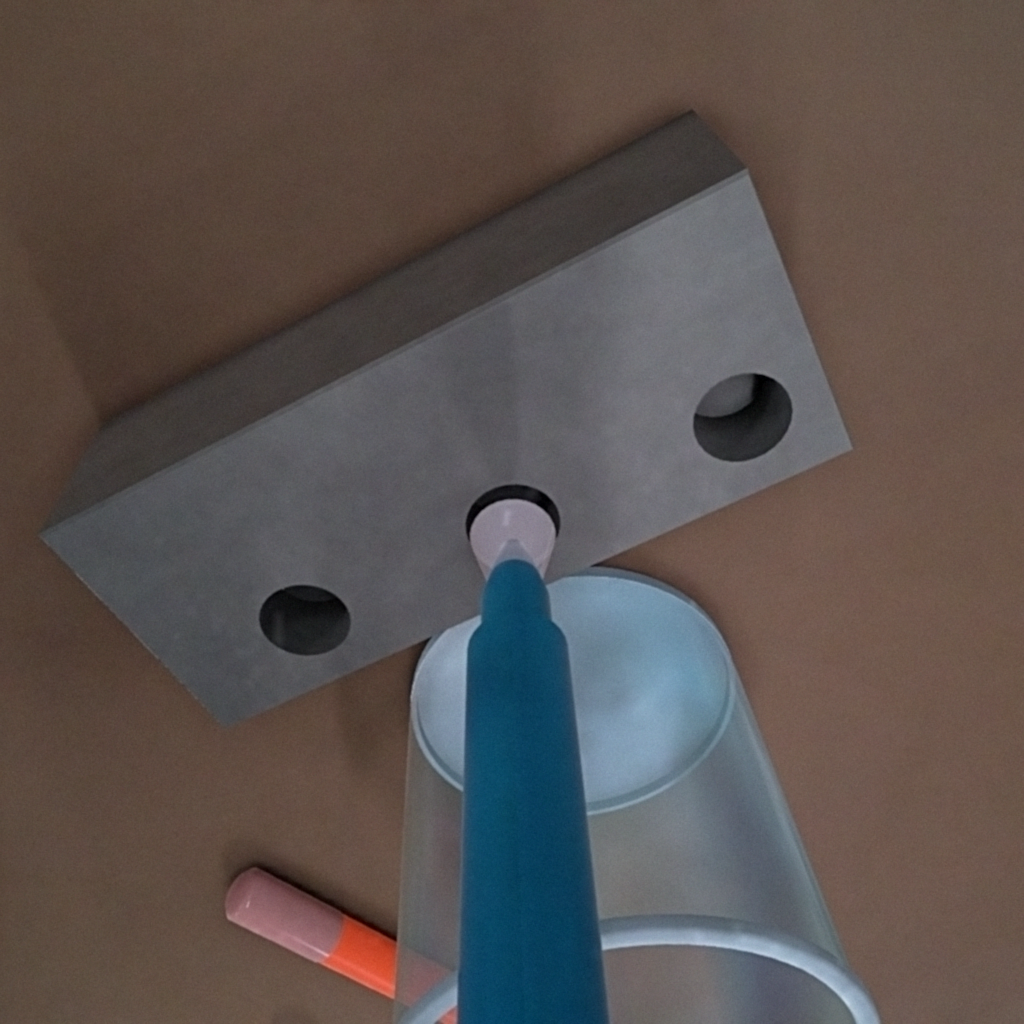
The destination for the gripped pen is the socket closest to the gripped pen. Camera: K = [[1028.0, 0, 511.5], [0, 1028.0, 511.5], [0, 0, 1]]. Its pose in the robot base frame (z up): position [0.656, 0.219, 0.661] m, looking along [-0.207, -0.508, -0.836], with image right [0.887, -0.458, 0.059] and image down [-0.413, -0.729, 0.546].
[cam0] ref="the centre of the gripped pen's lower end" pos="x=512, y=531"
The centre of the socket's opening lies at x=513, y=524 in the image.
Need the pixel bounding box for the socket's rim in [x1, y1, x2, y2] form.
[465, 484, 560, 563]
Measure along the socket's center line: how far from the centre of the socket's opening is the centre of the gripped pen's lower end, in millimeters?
2.2 mm
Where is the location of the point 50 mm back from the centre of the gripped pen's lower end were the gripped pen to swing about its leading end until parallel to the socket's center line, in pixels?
x=534, y=736
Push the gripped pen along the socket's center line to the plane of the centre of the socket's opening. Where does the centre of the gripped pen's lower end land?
x=511, y=524
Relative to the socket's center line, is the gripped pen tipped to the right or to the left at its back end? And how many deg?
left, 2 degrees
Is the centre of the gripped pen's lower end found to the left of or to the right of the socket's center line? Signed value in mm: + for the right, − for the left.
-0.2
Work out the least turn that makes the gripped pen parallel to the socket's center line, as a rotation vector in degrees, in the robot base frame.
[4, 0, 0]
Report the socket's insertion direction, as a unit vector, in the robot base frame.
[0.00, 0.00, -1.00]
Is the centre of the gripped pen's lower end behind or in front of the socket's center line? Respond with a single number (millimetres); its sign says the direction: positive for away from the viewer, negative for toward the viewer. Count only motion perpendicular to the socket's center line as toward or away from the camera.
-0.2
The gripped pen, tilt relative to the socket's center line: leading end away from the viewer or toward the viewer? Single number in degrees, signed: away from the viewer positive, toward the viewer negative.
+4
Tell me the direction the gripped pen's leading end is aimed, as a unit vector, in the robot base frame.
[0.01, -0.07, -1.00]
